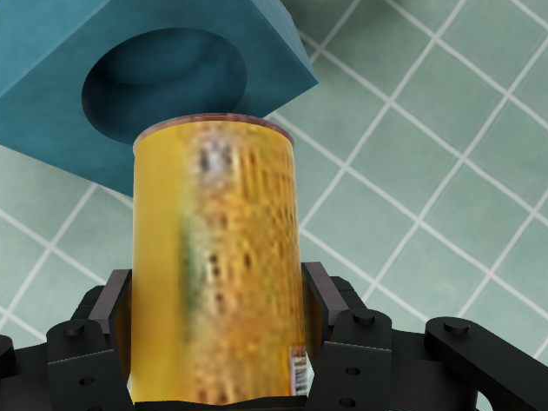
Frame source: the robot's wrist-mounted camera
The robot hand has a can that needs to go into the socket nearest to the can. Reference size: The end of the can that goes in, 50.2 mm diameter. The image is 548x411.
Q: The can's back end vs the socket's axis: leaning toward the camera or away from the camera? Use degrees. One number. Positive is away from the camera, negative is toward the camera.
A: 10
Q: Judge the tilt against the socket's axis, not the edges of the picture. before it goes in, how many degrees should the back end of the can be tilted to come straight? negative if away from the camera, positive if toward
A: +10°
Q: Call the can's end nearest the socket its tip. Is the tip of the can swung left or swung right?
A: It's swung right.
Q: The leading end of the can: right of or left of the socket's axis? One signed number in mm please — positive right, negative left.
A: 9.6
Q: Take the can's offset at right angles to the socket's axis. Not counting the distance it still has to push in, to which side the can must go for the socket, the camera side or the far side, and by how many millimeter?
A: To the camera side, 8.4 mm.
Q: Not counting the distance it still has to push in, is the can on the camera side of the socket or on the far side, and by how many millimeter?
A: On the far side, 8.4 mm.
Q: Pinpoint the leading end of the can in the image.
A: (213, 148)
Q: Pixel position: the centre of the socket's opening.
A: (166, 95)
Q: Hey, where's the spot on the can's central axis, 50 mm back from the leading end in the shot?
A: (217, 308)
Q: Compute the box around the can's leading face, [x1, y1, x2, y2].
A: [133, 111, 294, 175]
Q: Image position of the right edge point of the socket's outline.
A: (247, 71)
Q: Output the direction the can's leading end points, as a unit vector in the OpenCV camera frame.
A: [-0.02, -0.98, 0.19]
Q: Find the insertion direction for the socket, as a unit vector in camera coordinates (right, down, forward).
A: [-0.25, -0.89, 0.37]
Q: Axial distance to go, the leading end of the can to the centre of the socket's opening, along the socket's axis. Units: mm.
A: 18.0 mm
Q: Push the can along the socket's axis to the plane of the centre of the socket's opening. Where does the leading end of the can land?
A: (200, 103)
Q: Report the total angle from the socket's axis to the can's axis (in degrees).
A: 17°
